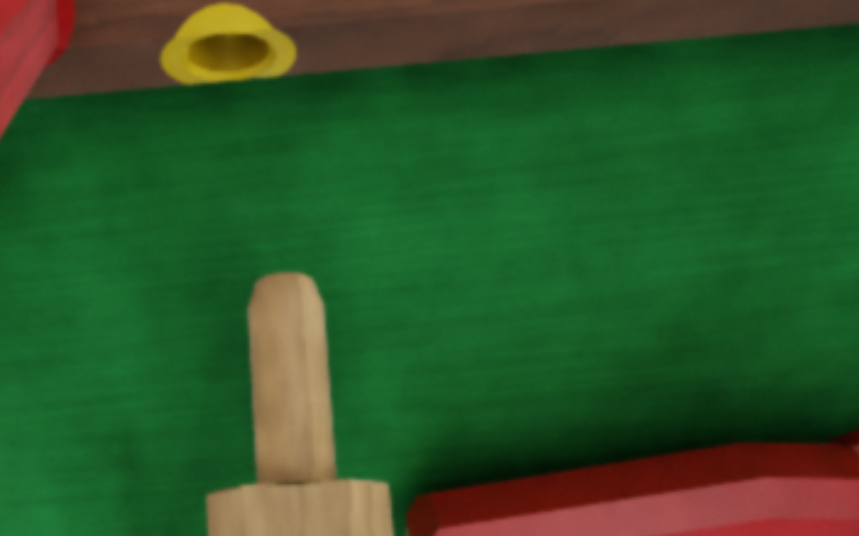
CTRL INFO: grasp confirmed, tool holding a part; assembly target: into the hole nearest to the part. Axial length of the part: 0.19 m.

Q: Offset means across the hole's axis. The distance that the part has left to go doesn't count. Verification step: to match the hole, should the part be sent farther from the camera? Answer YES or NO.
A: NO
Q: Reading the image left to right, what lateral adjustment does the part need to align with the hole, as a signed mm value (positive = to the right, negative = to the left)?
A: -4 mm
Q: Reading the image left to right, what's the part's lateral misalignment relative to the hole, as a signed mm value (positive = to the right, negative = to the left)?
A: +4 mm
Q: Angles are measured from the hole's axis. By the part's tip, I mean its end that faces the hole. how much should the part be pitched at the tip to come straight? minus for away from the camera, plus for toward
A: +4°
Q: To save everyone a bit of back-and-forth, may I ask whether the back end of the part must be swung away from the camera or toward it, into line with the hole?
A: Away
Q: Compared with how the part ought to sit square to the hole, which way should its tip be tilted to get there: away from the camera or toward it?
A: Toward it
